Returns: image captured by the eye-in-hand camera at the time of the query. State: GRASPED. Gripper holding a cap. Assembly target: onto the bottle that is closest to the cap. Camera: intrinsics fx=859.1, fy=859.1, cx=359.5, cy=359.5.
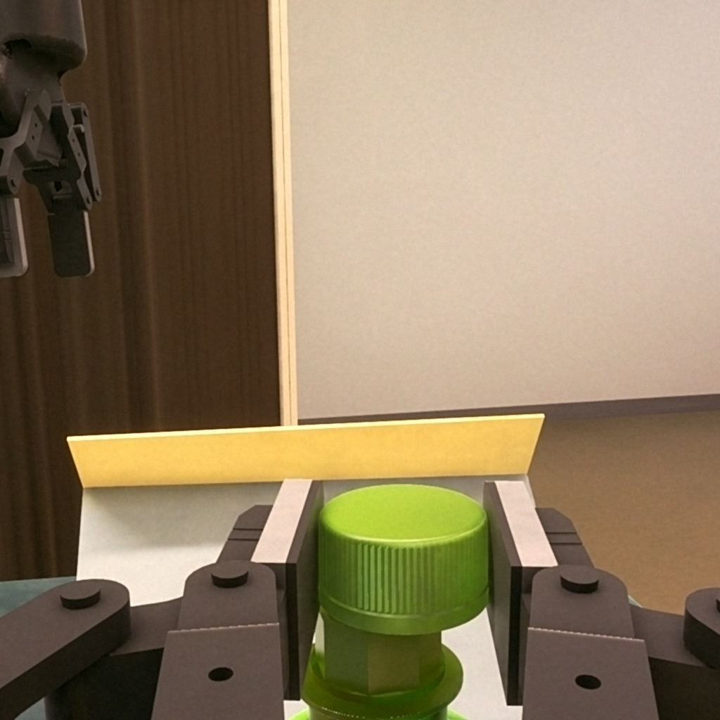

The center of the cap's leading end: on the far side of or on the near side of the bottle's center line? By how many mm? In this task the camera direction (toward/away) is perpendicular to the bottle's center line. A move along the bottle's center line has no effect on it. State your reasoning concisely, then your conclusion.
Leading end at (403, 593), bottle at (377, 603)
Gap along the axis ≈ 7.9 mm
Pushed straight on, it lands at (403, 634)
Its miss has a component of 31.5 px to the near side
Scale that way ≈ 2.56 px/mm
Offset = 31.5 / 2.56 = 12.3 mm
So: 12.3 mm to the near side

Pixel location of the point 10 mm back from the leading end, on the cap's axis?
(402, 540)

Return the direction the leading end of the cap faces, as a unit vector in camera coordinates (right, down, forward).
[0.01, 0.98, 0.18]

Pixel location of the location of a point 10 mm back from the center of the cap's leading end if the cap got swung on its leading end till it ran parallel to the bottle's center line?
(402, 540)
